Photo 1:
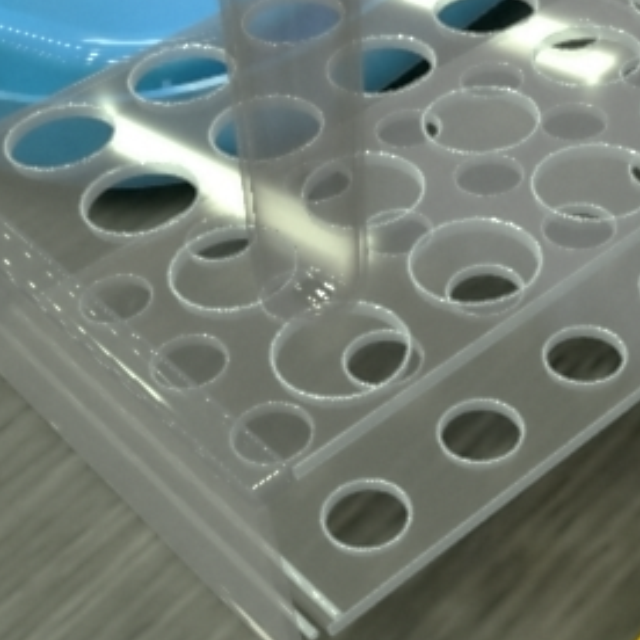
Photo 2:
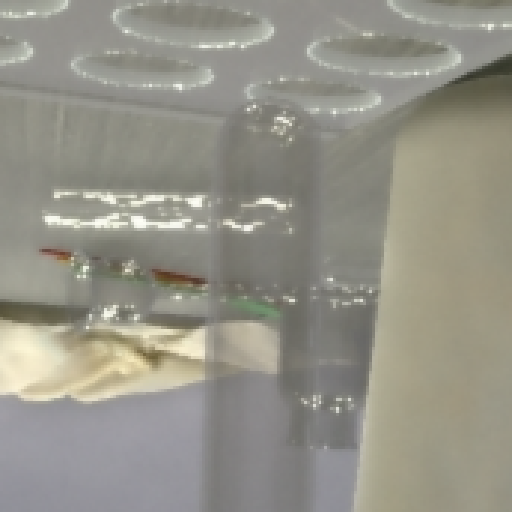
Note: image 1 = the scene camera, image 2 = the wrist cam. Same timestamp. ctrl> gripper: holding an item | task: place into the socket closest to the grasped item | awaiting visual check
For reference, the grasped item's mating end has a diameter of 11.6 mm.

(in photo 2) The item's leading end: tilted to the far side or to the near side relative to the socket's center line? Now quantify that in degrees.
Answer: far side, 5°
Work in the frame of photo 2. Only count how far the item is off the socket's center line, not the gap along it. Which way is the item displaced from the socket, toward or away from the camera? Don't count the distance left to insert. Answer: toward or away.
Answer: toward
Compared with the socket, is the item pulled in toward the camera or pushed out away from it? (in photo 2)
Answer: Pulled in
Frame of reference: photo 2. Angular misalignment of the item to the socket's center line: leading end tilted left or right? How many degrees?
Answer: left, 2°
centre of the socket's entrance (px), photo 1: [340, 346]
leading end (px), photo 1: [313, 314]
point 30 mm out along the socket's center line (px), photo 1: [299, 81]
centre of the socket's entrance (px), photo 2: [313, 97]
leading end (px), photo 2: [271, 99]
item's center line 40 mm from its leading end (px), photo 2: [257, 483]
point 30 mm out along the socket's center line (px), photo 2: [294, 380]
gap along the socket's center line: 1.0 mm
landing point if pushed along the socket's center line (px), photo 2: [272, 89]
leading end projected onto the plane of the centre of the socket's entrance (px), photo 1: [315, 322]
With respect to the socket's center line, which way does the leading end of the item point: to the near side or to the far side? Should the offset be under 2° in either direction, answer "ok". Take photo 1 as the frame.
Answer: near side
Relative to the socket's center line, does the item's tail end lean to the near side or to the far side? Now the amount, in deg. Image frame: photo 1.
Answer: far side, 3°
